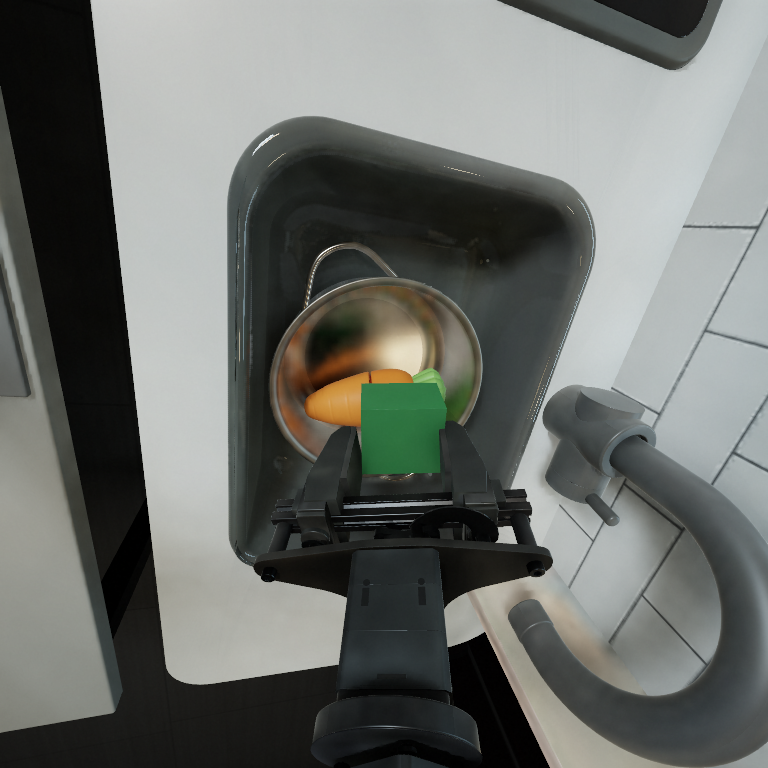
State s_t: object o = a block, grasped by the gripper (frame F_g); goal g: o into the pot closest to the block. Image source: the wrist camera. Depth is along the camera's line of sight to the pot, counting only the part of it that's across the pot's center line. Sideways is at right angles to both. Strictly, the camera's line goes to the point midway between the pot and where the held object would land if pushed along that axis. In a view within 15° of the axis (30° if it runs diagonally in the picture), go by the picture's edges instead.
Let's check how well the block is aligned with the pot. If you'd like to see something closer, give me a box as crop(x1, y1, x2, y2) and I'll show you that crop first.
crop(120, 130, 560, 570)
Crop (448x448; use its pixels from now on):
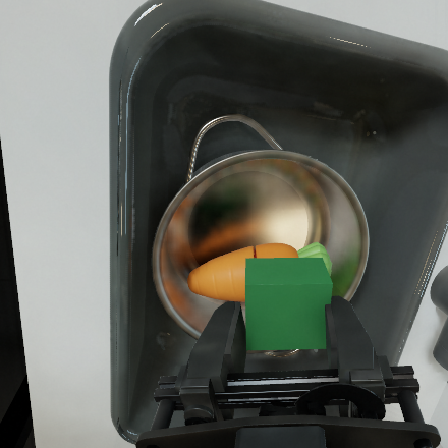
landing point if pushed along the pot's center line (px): (275, 275)

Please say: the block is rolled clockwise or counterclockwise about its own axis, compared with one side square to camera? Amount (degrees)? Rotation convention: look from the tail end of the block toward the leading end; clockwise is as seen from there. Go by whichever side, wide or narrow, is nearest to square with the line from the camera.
clockwise, 9.1°

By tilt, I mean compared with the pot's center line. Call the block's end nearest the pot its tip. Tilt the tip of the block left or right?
Left

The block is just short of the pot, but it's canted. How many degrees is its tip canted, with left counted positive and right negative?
-10.7°

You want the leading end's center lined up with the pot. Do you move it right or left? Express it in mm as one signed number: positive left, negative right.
+0.8

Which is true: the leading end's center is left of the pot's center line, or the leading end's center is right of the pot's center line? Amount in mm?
right, 0.8 mm
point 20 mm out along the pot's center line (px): (276, 280)
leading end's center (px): (283, 288)
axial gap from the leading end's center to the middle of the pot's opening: 16.3 mm

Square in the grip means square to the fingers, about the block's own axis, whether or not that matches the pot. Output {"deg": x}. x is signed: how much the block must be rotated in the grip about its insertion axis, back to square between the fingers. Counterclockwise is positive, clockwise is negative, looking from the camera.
{"deg": 6.8}

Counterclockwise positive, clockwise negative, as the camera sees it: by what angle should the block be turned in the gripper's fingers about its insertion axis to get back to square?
6.8°
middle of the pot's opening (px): (267, 264)

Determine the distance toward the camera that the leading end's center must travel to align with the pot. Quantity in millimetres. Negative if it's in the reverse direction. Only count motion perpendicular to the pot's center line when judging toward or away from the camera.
+8.4
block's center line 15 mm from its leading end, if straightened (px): (291, 303)
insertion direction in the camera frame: [-0.23, -0.40, 0.89]
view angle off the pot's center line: 28.4°
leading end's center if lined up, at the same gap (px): (275, 277)
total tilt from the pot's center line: 11.0°
